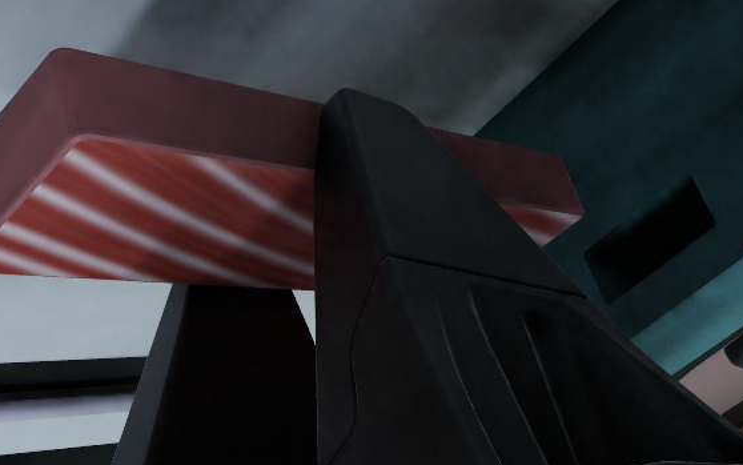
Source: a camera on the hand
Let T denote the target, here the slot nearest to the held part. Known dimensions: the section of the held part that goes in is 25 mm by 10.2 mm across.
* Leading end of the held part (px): (517, 229)
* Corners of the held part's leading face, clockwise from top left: (450, 243), (563, 154), (590, 214), (472, 301)
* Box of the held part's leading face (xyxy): [450, 154, 590, 301]
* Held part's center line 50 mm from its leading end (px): (227, 191)
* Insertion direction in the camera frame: [0.60, 0.07, 0.79]

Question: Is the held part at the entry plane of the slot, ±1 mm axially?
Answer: No
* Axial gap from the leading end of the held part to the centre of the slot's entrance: 32.2 mm

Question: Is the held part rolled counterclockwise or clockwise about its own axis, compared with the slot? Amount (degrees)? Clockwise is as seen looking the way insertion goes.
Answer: Clockwise, 2°

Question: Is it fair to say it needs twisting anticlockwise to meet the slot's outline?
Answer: Yes

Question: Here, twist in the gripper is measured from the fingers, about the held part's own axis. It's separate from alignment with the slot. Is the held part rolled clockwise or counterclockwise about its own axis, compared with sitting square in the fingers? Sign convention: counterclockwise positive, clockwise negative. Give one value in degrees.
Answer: -3

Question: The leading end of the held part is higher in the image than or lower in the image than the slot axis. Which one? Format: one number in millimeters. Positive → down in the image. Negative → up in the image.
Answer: +0.7

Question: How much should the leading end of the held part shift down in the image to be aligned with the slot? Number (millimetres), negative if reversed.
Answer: -0.7

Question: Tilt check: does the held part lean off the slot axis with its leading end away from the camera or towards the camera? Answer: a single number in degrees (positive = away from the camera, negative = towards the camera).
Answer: +1

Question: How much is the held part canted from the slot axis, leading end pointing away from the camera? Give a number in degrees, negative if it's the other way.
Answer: +1
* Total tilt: 1°
